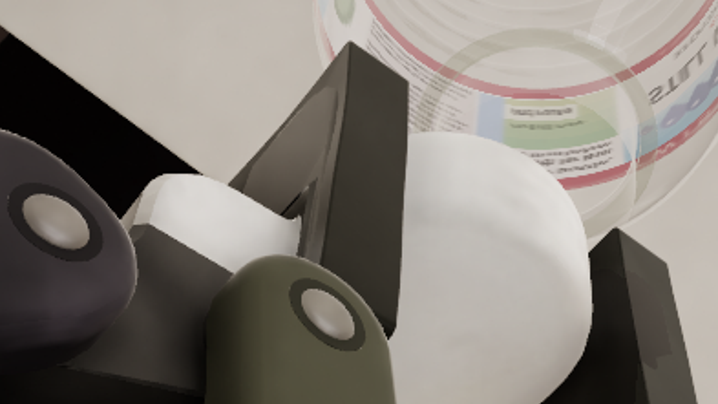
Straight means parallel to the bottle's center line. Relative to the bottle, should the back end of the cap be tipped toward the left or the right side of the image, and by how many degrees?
Toward the left side, 5 degrees
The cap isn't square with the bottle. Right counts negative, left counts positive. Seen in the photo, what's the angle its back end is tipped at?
-5°
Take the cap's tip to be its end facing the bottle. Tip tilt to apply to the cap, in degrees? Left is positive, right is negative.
-5°
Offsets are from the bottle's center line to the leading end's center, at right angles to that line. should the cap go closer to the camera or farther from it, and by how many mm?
farther from the camera, 2 mm
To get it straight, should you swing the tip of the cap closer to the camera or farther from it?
farther
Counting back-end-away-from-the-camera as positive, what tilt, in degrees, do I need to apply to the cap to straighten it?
-2 degrees
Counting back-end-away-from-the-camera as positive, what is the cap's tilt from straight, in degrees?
2 degrees
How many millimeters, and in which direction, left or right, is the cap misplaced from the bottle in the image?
9 mm, left
